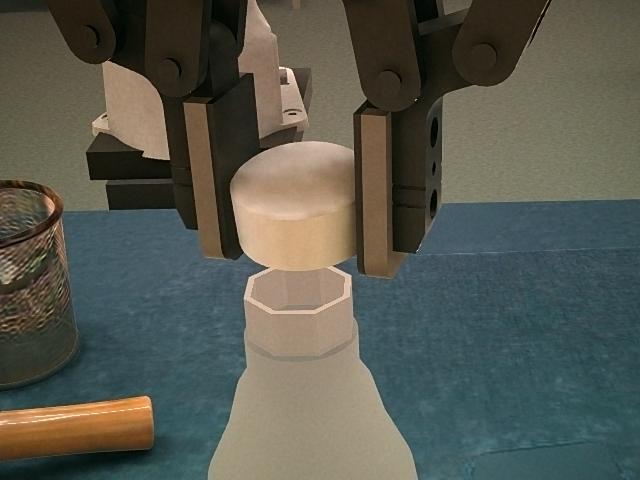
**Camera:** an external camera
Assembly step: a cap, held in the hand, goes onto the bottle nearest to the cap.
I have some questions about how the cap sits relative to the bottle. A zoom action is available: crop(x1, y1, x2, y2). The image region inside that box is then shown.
crop(150, 110, 390, 350)
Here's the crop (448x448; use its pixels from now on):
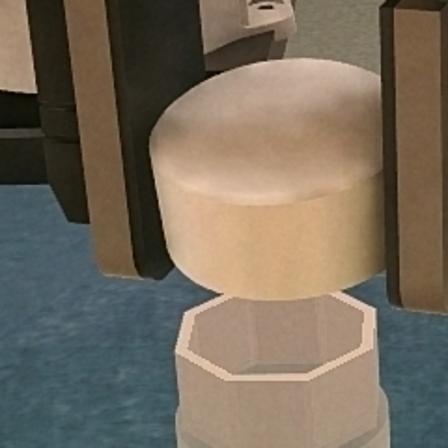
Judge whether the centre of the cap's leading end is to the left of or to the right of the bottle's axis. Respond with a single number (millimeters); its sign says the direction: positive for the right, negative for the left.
3
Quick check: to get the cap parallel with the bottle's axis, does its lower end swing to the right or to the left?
left
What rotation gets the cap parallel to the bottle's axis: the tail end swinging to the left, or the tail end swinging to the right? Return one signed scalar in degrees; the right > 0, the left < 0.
3
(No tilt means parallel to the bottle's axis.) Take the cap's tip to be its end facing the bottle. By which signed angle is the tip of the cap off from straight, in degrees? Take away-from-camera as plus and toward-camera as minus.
+8°
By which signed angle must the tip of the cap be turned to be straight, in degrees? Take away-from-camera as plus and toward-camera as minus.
-8°
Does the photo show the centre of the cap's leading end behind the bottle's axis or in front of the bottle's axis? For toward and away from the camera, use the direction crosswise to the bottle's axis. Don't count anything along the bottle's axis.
behind
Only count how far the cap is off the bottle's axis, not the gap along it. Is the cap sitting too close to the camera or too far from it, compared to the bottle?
Too far
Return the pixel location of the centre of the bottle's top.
(276, 330)
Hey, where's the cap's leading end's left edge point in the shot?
(165, 237)
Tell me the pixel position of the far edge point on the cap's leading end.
(287, 152)
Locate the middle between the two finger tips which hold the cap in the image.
(294, 214)
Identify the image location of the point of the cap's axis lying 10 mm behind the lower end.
(283, 151)
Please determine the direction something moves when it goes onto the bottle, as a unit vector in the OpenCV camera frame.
[0.06, 0.89, 0.45]
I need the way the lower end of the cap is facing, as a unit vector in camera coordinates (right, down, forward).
[0.11, 0.81, 0.58]
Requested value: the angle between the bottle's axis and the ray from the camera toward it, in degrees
61
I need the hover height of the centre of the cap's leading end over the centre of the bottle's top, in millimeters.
13
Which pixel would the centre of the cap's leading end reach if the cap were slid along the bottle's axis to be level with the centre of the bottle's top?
(300, 315)
